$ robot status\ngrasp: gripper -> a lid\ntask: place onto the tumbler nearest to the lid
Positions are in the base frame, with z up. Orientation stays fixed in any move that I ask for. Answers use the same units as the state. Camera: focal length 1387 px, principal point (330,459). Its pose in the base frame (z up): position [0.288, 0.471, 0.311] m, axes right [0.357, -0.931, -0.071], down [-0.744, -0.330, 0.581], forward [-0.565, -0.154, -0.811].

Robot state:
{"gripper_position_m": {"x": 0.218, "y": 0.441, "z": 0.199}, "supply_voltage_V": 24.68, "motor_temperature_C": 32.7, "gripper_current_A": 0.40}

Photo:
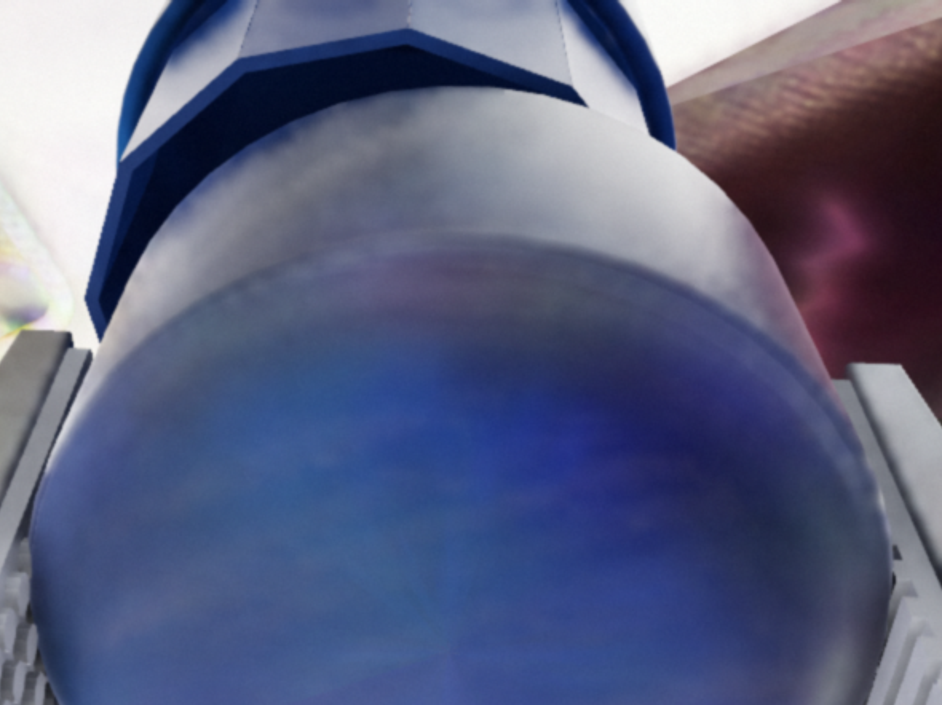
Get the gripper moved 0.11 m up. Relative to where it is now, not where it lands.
{"x": 0.000, "y": 0.000, "z": 0.110}

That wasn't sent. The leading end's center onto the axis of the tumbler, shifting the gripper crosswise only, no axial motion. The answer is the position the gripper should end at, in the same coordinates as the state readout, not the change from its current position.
{"x": 0.220, "y": 0.449, "z": 0.199}
